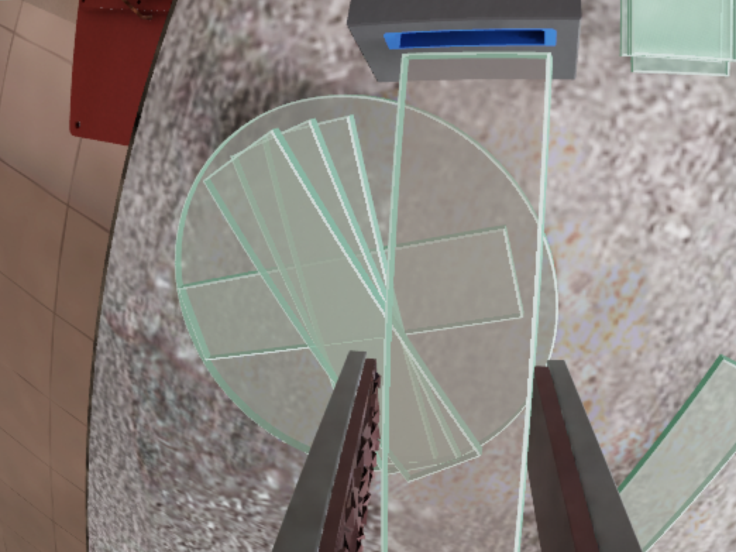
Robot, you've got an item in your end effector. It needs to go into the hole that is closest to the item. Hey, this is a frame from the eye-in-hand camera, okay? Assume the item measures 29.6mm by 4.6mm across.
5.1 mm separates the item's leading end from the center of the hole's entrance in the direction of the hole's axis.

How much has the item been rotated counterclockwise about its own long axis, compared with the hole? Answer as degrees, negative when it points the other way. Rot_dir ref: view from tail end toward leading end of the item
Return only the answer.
5

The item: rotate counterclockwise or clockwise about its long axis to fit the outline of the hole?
clockwise

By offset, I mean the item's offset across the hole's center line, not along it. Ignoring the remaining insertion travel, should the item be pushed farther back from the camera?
Yes.

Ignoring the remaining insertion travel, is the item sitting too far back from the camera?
No.

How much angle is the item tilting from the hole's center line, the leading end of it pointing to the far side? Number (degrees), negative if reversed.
-14

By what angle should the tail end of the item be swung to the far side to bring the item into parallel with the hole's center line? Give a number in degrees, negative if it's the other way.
-14

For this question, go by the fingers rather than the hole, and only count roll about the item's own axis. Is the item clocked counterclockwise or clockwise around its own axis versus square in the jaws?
counterclockwise

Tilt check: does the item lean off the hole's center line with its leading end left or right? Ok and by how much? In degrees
right, 1 deg

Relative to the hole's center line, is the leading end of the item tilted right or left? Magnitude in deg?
right, 1 deg

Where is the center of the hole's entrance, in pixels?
[469, 38]

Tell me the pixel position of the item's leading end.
[476, 54]

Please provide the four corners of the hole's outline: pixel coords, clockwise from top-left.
[393, 33], [544, 29], [544, 44], [399, 47]

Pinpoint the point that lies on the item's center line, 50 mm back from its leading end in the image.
[460, 310]

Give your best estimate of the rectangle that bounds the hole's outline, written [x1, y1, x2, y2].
[393, 29, 544, 47]

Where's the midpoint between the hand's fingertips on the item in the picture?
[455, 402]

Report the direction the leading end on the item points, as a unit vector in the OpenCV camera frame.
[0.06, -1.00, -0.04]

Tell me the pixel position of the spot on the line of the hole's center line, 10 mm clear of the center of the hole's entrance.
[467, 80]

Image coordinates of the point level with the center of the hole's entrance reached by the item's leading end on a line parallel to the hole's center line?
[477, 33]

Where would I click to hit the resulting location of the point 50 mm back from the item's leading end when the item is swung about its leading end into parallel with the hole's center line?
[463, 311]
